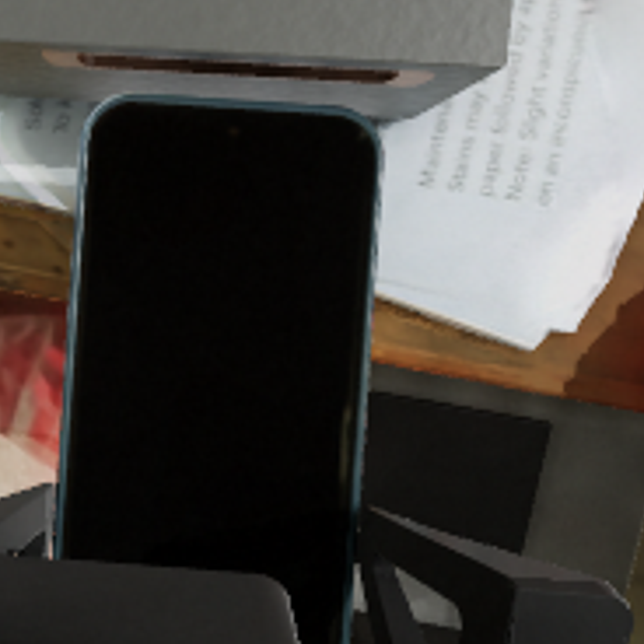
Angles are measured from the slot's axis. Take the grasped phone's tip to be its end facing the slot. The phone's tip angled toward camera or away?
away
